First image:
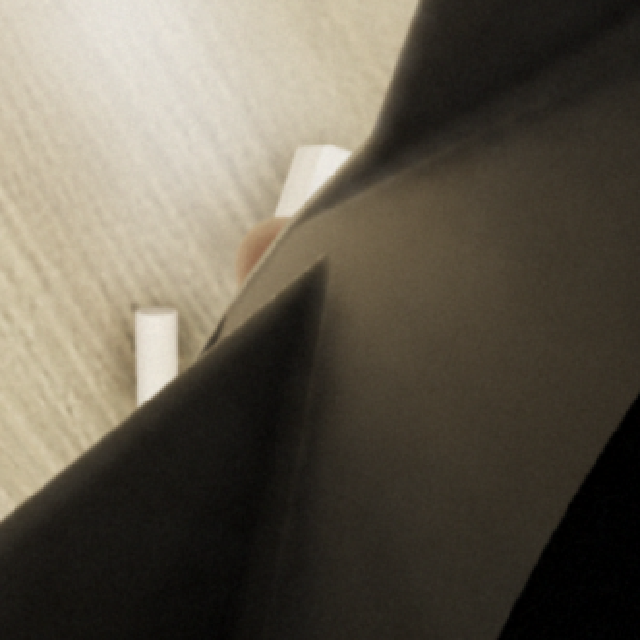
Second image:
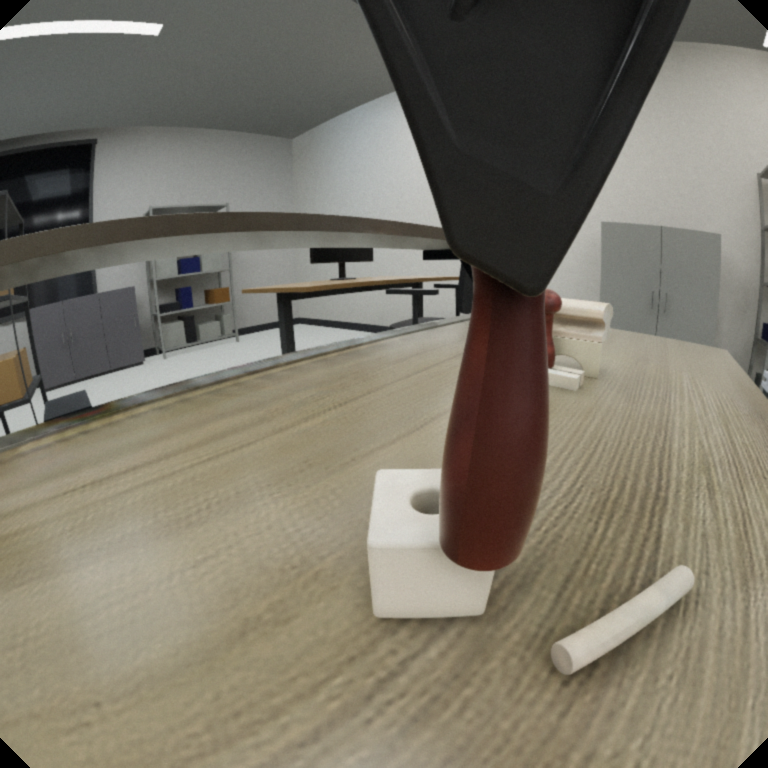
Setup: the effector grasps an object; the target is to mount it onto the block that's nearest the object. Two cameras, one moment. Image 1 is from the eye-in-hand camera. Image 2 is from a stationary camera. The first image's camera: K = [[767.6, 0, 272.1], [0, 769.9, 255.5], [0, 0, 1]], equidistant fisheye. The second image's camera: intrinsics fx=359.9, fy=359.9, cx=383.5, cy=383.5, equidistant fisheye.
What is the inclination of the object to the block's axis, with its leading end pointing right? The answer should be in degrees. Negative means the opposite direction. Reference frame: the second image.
-1.1
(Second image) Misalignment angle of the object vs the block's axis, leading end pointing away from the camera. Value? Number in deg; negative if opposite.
0.1
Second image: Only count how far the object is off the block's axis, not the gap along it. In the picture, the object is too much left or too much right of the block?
Too much right
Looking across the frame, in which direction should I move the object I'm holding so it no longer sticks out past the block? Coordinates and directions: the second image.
To the left.
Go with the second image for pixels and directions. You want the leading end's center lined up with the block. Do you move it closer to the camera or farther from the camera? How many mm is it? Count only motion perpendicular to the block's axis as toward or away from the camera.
farther, 14.1 mm
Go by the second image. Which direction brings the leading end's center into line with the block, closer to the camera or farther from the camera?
farther
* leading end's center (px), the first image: (281, 263)
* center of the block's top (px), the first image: (375, 242)
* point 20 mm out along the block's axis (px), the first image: (409, 255)
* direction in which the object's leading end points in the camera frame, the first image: [-0.14, -0.14, 0.98]
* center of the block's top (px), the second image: (432, 499)
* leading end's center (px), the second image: (480, 542)
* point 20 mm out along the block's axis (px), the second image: (435, 424)
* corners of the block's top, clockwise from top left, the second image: (376, 467), (481, 465), (505, 538), (365, 542)
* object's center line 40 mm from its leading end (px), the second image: (507, 347)
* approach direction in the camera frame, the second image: [0.03, 0.95, 0.32]
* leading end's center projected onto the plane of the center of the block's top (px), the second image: (480, 543)
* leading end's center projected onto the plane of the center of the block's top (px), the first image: (281, 263)
